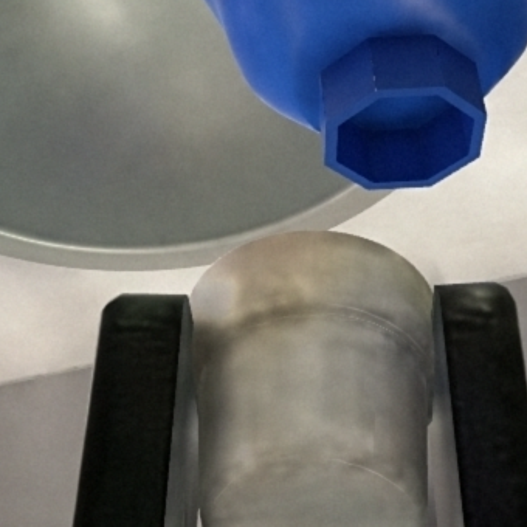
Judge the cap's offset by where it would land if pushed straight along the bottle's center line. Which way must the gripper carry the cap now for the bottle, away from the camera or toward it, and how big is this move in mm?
Away from the camera, 7.0 mm.

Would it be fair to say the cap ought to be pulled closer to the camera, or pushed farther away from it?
pushed

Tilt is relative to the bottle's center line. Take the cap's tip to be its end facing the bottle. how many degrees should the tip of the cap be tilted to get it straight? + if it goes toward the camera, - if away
+14°

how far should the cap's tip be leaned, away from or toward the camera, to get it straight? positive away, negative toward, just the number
-14°

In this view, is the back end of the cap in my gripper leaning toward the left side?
Yes

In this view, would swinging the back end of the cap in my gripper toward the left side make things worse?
Yes

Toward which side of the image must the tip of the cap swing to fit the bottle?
Left

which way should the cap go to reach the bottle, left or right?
right

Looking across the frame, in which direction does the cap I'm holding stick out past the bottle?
To the left.
